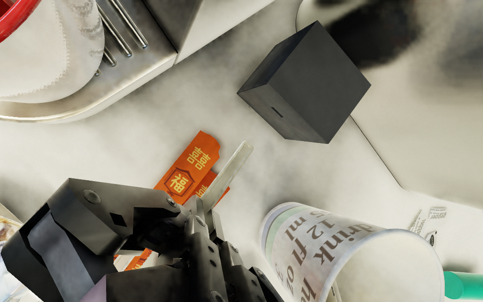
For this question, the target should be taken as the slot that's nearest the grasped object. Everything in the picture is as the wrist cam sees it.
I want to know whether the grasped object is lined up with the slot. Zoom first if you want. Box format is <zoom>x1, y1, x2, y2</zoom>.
<zoom>190, 90, 300, 200</zoom>
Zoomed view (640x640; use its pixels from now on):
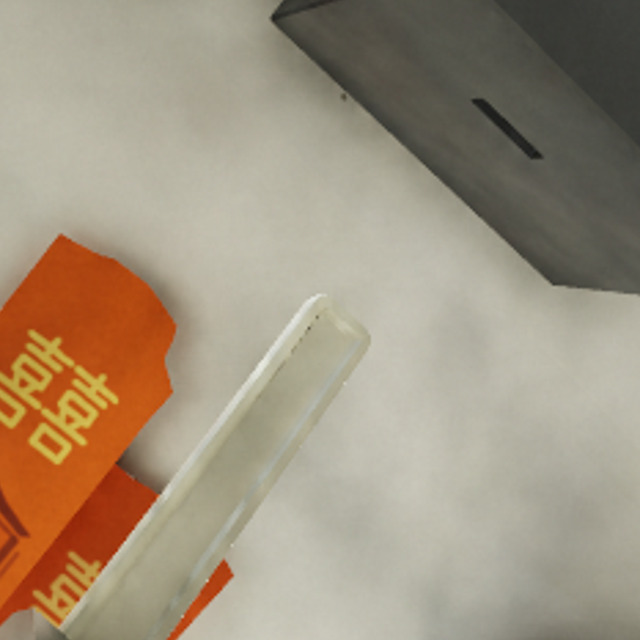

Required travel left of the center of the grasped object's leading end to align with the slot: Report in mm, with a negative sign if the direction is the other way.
-1.7

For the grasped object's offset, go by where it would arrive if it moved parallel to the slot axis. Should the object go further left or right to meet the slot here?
right

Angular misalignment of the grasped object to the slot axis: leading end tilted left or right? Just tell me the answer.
Left

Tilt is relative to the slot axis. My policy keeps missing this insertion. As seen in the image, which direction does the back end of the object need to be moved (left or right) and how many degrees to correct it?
Left, 1.9 degrees

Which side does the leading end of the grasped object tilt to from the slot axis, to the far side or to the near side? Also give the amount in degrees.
10.9 degrees to the far side

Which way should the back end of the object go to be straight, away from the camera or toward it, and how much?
Away from the camera, 10.9 degrees.

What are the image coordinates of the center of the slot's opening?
[507, 128]

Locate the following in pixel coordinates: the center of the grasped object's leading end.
[344, 314]

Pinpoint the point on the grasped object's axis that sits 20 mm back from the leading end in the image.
[253, 440]

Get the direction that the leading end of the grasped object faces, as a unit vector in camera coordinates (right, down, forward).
[0.56, -0.77, 0.32]

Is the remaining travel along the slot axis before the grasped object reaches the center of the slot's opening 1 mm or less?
No

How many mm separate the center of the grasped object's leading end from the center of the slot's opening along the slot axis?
31.9 mm

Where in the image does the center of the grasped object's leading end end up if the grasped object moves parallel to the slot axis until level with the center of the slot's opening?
[497, 119]
